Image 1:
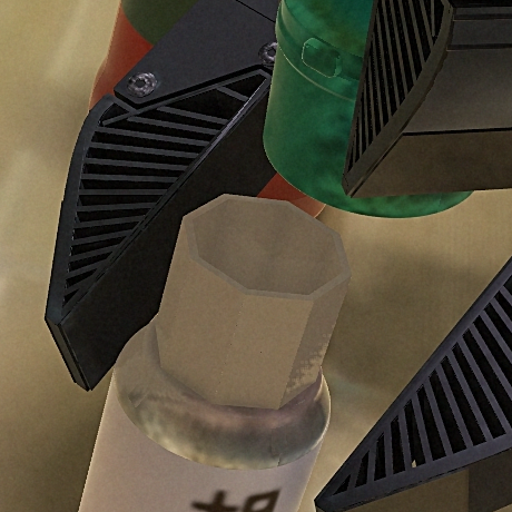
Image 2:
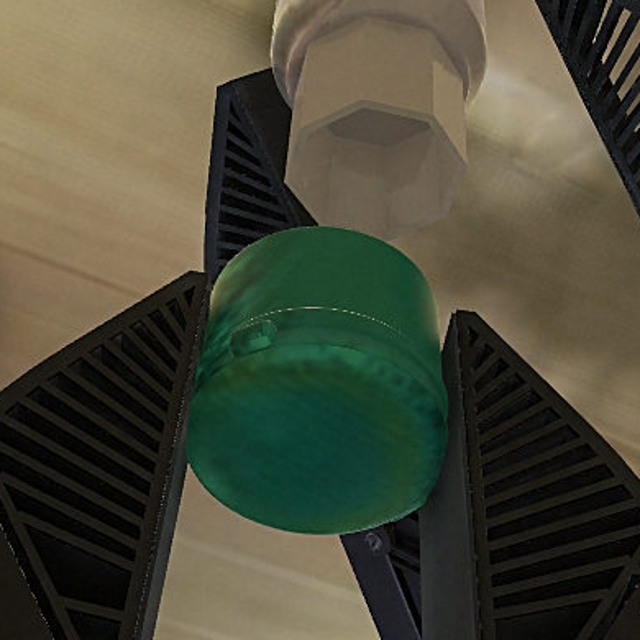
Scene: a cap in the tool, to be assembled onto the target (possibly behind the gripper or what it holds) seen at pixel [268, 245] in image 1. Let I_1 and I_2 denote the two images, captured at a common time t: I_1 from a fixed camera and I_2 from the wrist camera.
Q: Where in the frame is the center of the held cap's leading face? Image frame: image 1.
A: (373, 152)
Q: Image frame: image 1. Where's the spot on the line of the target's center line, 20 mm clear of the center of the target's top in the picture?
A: (299, 140)
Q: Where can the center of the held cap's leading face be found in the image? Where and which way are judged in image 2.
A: (323, 318)
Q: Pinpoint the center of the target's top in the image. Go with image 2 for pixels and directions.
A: (375, 174)
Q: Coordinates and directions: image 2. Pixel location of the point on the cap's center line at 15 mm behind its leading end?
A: (319, 390)
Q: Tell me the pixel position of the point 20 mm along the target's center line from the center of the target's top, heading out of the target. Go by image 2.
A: (372, 264)
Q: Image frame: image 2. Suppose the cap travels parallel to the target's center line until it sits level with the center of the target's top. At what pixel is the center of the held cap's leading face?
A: (331, 216)
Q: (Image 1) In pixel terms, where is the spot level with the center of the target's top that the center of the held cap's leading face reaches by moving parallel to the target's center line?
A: (334, 269)
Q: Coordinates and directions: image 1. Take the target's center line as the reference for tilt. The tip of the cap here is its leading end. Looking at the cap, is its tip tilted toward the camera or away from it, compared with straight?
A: away
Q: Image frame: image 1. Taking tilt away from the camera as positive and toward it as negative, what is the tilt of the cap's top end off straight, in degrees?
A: -3°
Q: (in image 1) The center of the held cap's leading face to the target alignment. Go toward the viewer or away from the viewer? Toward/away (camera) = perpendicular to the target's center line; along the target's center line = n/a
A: Away
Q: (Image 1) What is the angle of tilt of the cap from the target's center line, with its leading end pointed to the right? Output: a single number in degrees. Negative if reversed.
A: 6
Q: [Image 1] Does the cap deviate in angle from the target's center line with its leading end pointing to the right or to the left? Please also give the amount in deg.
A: 6 degrees right
